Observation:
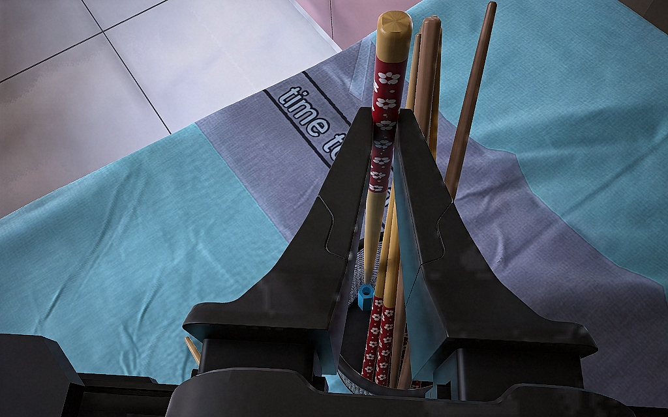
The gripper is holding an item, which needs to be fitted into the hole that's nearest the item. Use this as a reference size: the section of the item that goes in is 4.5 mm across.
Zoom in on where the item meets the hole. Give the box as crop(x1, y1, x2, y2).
crop(310, 230, 410, 330)
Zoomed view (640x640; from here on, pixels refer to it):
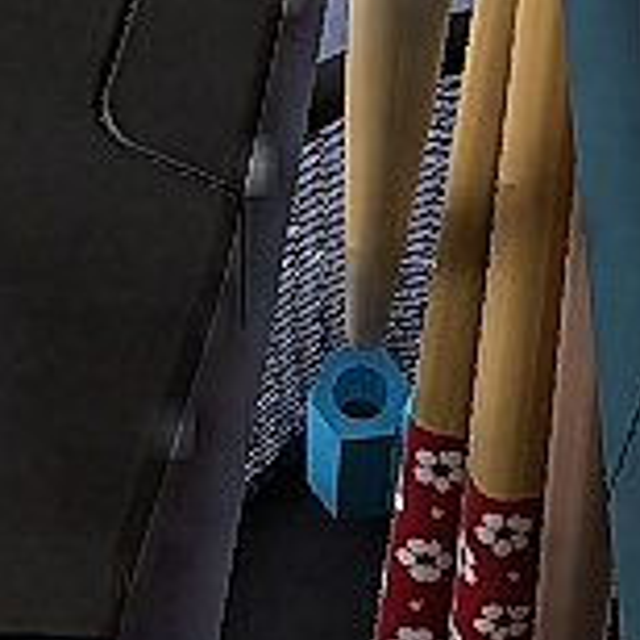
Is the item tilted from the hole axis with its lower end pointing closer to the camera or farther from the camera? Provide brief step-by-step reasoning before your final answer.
Lower end at (364, 336)
50 mm back along its center line: (379, 199)
If it were straight, that would be at (375, 162)
The difference has a component of 36.0 px closer to the camera
At about 10.95 px/mm, that's 36.0 / 10.95 = 3.3 mm
Its top leans asin(3.3 / 50) = 4° that way, so its lower end points farther from the camera
=> farther
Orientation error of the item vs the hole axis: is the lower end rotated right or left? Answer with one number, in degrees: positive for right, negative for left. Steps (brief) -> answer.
Lower end at (364, 336)
50 mm back along its center line: (379, 199)
If it were straight, that would be at (375, 162)
The difference has a component of 6.0 px right
At about 11.56 px/mm, that's 6.0 / 11.56 = 0.5 mm
Its top leans asin(0.5 / 50) = 1° that way, so its lower end points left
=> -1
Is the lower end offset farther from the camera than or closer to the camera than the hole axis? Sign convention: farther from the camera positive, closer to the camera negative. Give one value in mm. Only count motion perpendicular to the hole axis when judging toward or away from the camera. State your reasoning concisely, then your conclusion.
Lower end at (364, 336), hole at (360, 392)
Gap along the axis ≈ 18.1 mm
Pushed straight in, it lands at (361, 387)
Its miss has a component of 4.9 px farther from the camera
Scale that way ≈ 9.25 px/mm
Offset = 4.9 / 9.25 = 0.5 mm
=> 0.5
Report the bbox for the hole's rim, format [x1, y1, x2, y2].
[332, 365, 388, 420]
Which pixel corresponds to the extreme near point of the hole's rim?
(359, 420)
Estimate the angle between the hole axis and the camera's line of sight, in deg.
16
